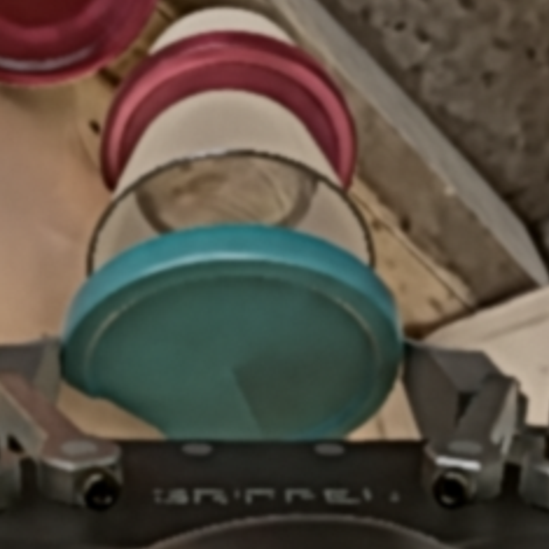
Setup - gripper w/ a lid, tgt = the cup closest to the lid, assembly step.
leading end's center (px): (231, 348)
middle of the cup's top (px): (231, 278)
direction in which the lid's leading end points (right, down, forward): [0.00, -0.67, 0.75]
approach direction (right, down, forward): [0.01, -0.54, 0.84]
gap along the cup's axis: 28.8 mm
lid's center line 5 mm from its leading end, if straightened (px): (231, 362)
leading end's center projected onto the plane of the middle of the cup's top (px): (227, 275)

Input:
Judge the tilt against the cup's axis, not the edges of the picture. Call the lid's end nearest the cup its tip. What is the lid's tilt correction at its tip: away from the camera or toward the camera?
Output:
The tip needs 9° away from the camera.

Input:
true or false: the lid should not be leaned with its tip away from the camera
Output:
false

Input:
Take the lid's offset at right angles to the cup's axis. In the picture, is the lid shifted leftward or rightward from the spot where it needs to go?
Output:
It's shifted leftward.

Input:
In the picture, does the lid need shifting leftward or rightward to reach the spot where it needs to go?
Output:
It needs shifting rightward.
